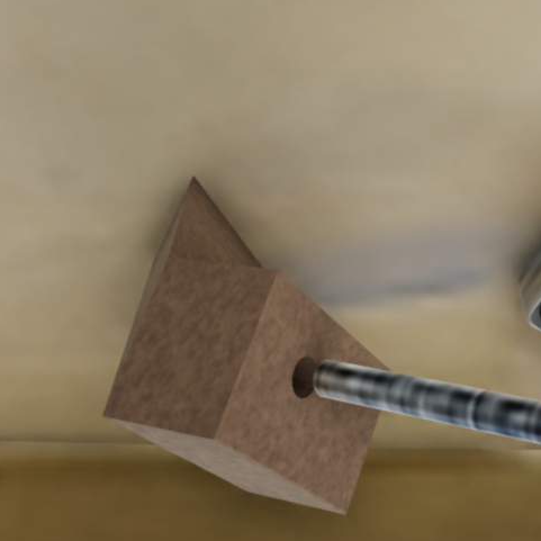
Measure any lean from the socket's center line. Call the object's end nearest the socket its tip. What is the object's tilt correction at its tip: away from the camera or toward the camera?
The tip needs 4° toward the camera.
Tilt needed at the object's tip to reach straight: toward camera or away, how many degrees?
Toward, 4°
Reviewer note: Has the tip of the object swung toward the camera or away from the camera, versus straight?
The tip has swung 4° away from the camera.
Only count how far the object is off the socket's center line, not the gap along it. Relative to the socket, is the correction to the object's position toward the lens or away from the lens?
Toward the lens
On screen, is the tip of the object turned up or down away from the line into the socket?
up
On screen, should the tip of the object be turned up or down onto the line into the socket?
down
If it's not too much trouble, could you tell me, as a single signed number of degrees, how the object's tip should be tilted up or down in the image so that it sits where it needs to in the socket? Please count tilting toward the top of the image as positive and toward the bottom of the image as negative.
-2°
